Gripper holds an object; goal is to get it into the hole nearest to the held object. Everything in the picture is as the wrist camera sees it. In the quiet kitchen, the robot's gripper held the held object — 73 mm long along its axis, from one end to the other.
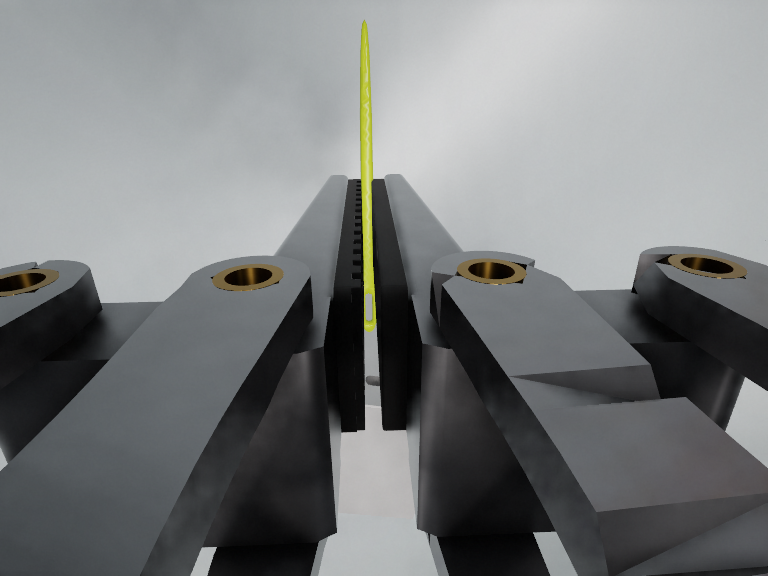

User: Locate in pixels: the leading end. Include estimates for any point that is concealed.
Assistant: (369, 331)

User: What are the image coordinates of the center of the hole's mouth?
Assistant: (375, 380)

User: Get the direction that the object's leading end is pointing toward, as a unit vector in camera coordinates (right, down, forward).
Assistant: [0.00, 0.88, 0.47]

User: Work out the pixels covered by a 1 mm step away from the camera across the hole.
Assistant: 2.2

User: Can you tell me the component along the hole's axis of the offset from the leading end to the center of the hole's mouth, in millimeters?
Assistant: 19.0 mm

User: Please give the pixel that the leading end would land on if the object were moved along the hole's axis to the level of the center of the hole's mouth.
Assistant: (357, 385)

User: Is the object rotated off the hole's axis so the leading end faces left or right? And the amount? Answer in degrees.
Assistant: right, 11.0 degrees

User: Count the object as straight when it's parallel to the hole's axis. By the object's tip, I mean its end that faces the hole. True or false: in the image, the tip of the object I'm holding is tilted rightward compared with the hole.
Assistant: True

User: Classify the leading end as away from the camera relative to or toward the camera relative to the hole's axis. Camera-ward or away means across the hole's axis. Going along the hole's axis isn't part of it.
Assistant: toward

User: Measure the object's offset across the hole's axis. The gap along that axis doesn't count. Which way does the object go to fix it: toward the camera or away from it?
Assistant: Away from the camera, 3.8 mm.

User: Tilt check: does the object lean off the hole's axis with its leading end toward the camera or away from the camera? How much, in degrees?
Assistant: away, 1.3 degrees

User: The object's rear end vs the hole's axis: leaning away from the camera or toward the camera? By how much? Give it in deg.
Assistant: toward, 1.3 degrees
